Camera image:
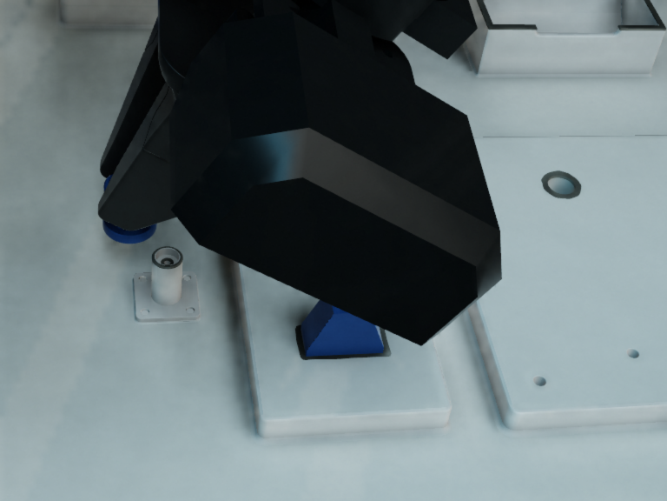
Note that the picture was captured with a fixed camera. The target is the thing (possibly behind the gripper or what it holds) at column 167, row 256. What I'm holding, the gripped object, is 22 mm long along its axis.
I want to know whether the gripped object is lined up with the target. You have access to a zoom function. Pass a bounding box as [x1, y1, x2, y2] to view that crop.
[30, 160, 220, 350]
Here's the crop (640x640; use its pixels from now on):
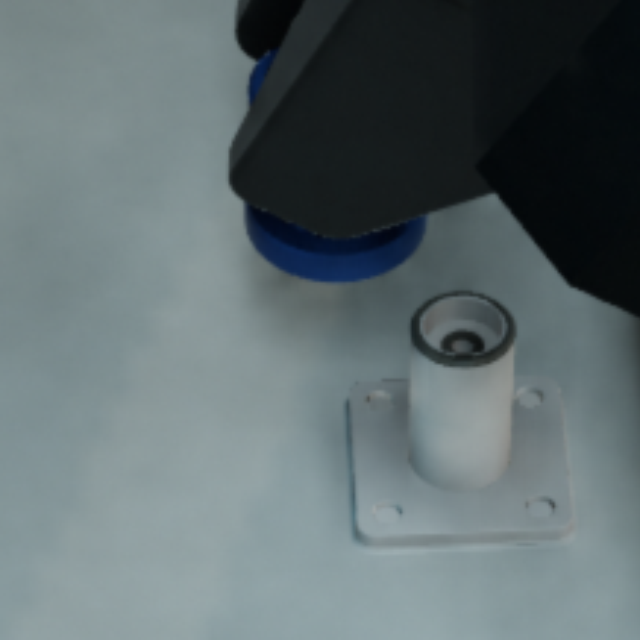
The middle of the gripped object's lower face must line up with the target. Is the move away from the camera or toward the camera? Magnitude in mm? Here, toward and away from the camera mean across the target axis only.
6.6 mm toward
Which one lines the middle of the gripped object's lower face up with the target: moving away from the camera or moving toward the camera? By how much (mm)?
6.6 mm toward
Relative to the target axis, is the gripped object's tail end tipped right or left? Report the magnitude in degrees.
0 deg
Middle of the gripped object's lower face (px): (336, 223)
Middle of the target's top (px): (463, 325)
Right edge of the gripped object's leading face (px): (429, 224)
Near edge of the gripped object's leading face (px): (334, 288)
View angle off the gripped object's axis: 46 deg
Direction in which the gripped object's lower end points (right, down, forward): [-0.11, 0.71, 0.70]
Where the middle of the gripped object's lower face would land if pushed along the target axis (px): (336, 265)
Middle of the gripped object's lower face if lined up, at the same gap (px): (464, 283)
